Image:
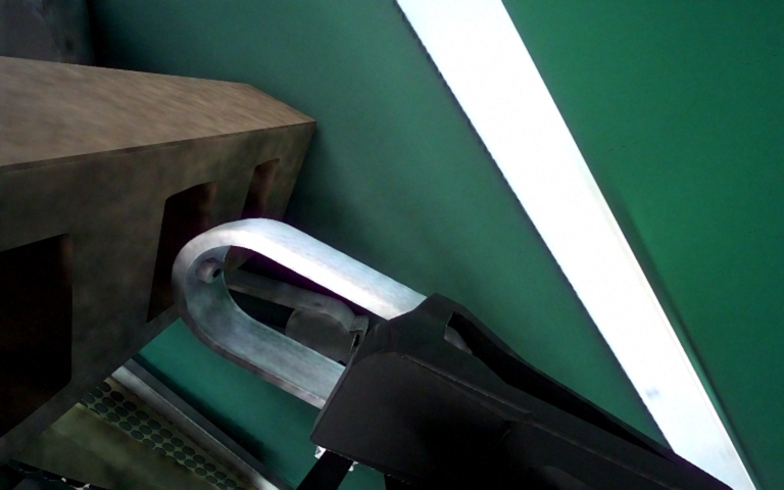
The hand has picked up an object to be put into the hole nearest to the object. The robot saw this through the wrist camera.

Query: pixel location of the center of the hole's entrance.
x=181, y=252
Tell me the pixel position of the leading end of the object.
x=190, y=256
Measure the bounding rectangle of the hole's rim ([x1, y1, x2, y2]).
[145, 177, 219, 326]
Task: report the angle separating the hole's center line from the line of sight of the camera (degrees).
65
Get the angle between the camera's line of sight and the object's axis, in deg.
63
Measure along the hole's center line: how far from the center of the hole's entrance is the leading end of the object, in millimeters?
4.4 mm
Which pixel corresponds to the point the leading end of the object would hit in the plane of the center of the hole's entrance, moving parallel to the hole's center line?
x=179, y=251
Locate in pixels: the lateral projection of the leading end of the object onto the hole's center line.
x=192, y=257
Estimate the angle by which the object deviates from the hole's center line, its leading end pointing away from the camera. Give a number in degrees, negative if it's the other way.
+4
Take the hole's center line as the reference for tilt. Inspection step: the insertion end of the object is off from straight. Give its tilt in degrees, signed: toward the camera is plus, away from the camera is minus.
-4°
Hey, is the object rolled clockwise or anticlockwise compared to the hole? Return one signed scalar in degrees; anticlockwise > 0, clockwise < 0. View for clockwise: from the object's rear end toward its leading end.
-6
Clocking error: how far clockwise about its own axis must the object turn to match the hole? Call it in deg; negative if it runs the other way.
-6
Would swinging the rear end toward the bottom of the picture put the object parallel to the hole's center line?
no
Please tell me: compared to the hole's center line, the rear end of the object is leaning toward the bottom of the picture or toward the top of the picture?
down
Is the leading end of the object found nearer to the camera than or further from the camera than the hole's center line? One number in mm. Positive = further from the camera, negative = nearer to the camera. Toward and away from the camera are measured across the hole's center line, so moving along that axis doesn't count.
-1.9
